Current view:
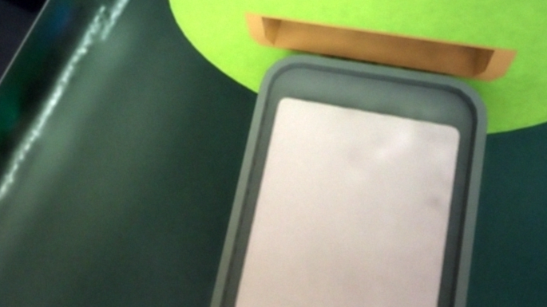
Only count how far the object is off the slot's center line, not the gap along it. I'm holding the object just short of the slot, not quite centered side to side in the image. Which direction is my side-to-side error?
Rightward.

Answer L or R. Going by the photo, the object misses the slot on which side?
R

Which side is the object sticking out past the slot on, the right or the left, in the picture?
right

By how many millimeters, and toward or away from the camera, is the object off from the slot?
5.0 mm away from the camera.

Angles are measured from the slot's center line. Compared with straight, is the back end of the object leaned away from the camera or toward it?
Away from the camera

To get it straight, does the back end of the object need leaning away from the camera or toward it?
Toward the camera

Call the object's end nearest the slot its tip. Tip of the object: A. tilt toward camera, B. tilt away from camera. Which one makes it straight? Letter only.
B
